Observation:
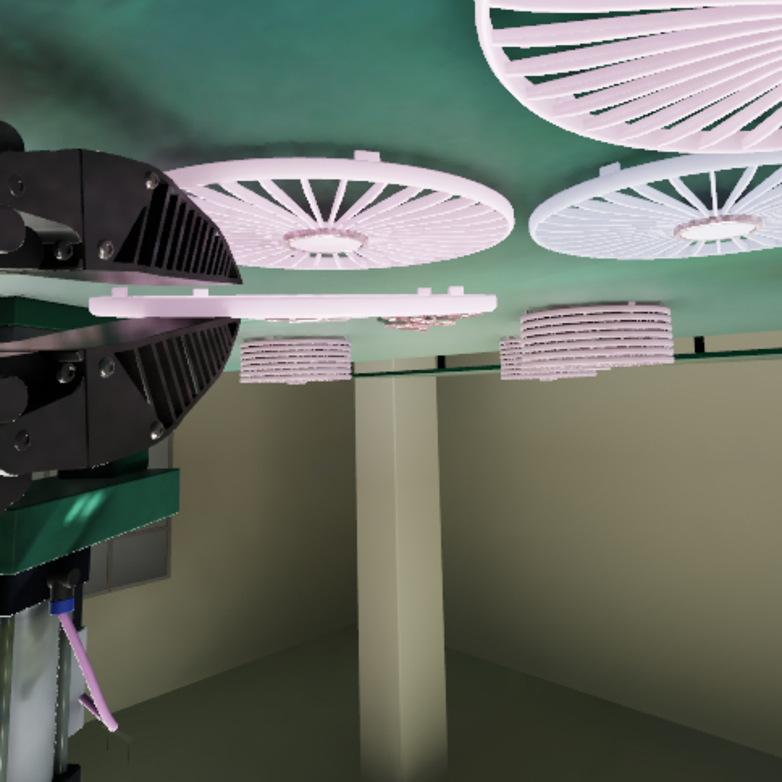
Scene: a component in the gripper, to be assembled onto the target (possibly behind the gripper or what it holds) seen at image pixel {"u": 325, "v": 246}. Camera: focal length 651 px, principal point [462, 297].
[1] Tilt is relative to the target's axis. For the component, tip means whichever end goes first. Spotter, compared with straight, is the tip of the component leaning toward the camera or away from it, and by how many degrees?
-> Toward the camera, 8°

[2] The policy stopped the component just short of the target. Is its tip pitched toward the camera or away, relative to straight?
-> Its tip is pitched toward the camera.

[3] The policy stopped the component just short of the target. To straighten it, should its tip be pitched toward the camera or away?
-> Its tip should be pitched away from the camera.

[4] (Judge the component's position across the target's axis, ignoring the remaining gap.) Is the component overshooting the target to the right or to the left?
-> left

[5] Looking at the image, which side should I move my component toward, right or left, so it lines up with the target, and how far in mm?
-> Right, 7.0 mm
